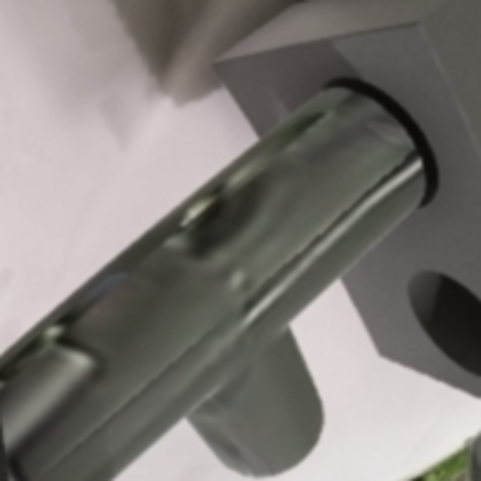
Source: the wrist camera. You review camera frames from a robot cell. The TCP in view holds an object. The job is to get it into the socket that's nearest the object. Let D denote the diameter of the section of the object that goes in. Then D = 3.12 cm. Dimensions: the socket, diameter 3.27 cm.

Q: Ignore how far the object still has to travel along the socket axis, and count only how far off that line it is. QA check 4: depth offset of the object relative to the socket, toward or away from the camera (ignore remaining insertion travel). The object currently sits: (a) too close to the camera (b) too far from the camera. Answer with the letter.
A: b
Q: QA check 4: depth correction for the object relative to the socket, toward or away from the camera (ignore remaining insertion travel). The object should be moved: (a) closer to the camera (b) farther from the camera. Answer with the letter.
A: a
